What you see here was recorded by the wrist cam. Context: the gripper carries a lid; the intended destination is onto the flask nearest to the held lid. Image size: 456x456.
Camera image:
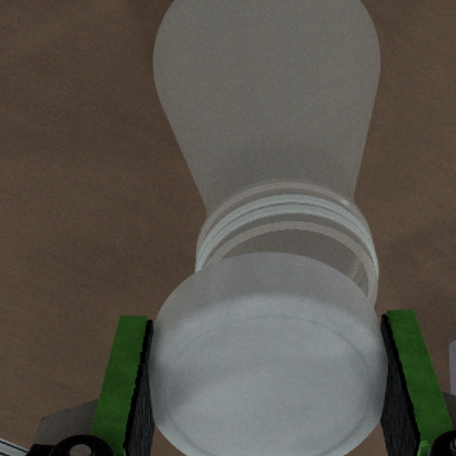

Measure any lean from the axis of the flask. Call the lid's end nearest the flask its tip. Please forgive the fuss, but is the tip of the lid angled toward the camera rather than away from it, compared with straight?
No
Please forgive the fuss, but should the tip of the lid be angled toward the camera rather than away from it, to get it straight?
Yes
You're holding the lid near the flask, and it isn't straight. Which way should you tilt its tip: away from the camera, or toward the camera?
toward
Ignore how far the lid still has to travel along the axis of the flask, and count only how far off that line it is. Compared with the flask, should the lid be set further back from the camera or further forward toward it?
Further forward
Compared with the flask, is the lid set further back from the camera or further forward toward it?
Further back
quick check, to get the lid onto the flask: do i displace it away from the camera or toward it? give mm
toward the camera, 3.2 mm
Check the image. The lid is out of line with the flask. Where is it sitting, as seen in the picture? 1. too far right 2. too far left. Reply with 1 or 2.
2
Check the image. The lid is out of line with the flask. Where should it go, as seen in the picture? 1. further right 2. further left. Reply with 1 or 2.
1
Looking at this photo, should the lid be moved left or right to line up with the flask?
It should be moved right.
